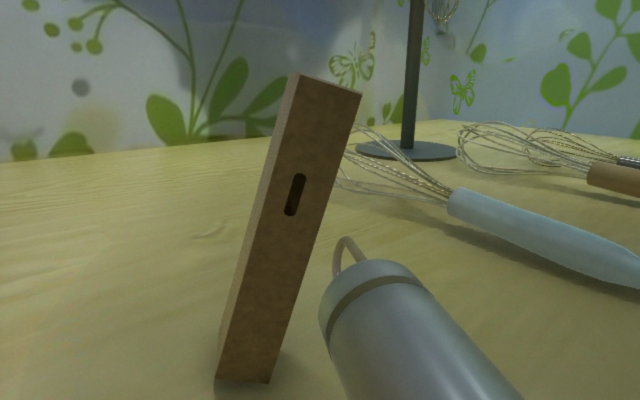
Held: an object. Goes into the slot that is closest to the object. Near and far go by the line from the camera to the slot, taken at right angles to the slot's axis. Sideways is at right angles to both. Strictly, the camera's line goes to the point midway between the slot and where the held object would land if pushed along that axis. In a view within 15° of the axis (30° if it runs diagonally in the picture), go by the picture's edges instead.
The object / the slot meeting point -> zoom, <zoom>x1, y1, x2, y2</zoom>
<zoom>170, 90, 430, 350</zoom>
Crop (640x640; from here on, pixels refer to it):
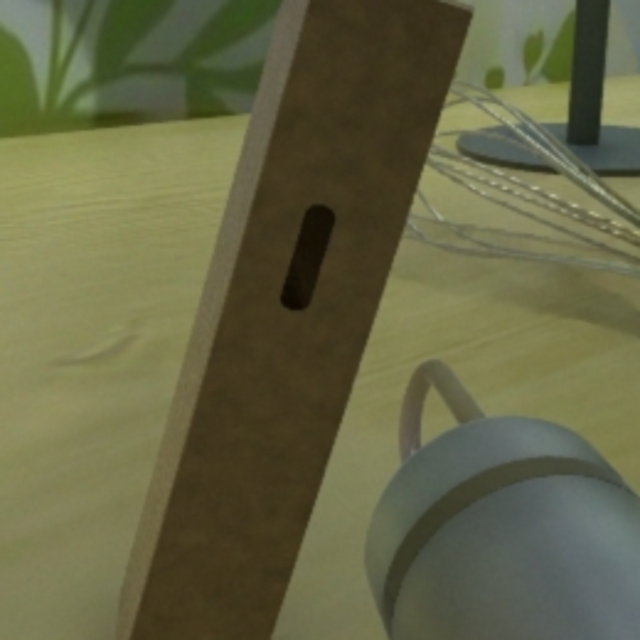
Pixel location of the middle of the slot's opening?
(307, 258)
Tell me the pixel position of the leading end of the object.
(410, 396)
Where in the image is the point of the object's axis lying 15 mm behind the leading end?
(462, 482)
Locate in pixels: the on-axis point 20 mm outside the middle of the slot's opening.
(333, 317)
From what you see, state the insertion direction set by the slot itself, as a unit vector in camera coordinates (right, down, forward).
[-0.19, -0.30, 0.93]
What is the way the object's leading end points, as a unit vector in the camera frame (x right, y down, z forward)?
[-0.23, -0.33, 0.92]
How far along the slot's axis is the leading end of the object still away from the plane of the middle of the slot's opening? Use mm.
29.7 mm
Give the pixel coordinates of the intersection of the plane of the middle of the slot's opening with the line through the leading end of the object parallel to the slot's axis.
(354, 292)
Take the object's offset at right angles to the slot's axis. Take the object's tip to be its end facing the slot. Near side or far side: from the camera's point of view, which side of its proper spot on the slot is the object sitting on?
Far side
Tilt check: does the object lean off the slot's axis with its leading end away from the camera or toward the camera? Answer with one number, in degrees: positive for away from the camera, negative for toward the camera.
-3
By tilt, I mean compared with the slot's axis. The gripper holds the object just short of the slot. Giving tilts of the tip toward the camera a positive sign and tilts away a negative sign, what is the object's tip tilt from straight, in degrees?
+3°
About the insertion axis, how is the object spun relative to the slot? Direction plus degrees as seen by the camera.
CCW 6°
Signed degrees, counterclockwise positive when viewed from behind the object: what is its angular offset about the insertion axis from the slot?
+6
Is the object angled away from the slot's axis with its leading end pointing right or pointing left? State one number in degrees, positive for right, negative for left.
-1
